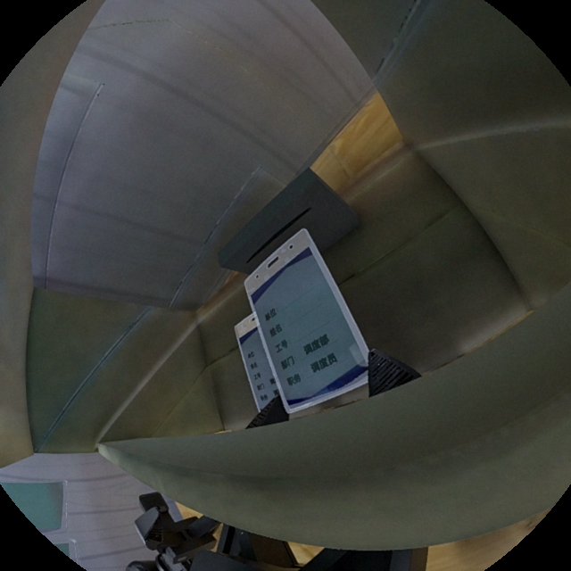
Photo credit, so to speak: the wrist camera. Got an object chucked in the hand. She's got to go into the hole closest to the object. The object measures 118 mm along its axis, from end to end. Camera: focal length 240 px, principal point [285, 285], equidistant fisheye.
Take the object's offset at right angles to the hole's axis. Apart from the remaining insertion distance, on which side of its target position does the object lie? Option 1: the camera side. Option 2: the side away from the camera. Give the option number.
2
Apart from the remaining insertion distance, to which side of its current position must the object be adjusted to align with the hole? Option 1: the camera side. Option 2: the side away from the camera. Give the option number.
1
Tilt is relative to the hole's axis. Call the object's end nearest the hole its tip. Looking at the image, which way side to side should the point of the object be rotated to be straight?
Right
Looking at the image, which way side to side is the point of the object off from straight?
Left
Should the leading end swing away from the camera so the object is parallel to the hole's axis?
No
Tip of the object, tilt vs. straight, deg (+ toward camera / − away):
-3°
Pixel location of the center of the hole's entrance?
[274, 236]
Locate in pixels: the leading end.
[271, 256]
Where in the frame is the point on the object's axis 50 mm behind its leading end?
[292, 308]
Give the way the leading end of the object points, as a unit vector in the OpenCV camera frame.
[-0.33, -0.81, 0.48]
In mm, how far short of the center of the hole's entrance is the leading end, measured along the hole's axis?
10 mm
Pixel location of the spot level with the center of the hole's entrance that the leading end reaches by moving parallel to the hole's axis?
[267, 246]
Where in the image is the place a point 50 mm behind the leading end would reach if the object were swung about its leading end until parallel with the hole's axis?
[290, 310]
